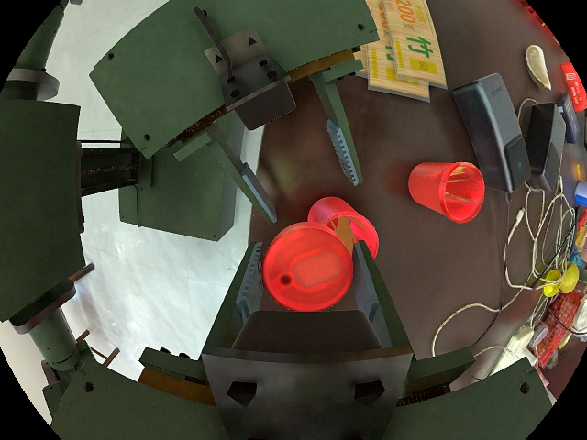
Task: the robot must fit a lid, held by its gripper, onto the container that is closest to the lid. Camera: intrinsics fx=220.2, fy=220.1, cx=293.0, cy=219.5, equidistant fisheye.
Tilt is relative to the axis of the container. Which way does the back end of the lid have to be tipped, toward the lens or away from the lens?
Away from the lens

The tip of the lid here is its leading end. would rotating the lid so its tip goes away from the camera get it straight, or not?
no

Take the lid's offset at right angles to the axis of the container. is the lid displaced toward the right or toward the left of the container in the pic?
toward the left

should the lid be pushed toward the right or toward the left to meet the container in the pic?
toward the right
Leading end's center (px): [307, 261]
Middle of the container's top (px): [345, 248]
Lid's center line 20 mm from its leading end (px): [307, 272]
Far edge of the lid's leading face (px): [317, 296]
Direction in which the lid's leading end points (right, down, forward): [0.06, -0.11, 0.99]
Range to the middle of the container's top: 15.0 cm
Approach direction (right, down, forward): [0.03, -0.26, 0.97]
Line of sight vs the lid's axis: 17°
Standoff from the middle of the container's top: 8.5 mm
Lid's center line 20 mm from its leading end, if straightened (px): [308, 277]
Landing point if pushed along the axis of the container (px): [307, 256]
